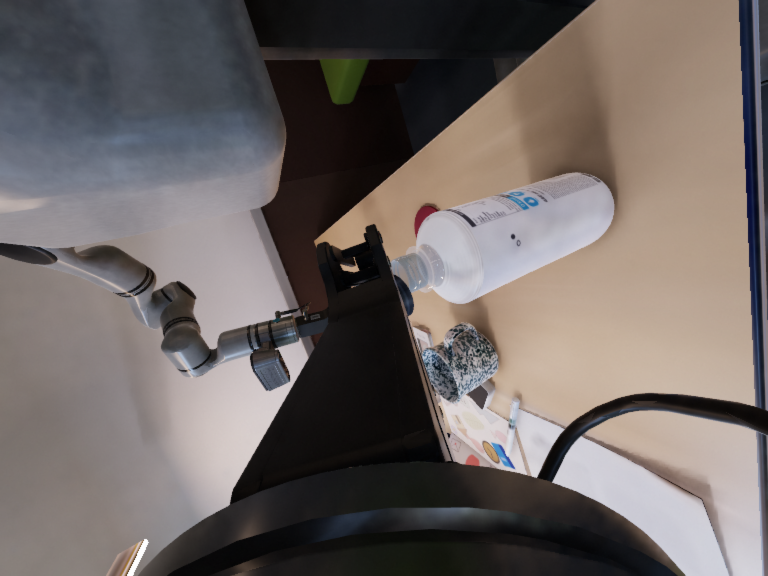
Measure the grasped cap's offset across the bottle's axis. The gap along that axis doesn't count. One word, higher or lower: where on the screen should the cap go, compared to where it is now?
higher
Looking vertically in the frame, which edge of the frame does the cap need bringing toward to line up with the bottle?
The top edge
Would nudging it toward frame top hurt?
No
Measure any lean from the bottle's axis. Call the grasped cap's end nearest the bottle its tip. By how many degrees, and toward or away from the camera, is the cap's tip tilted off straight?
8 degrees, away from the camera.
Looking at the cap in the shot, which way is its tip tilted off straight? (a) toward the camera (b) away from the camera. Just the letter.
b
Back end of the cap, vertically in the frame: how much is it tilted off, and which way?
5°, down
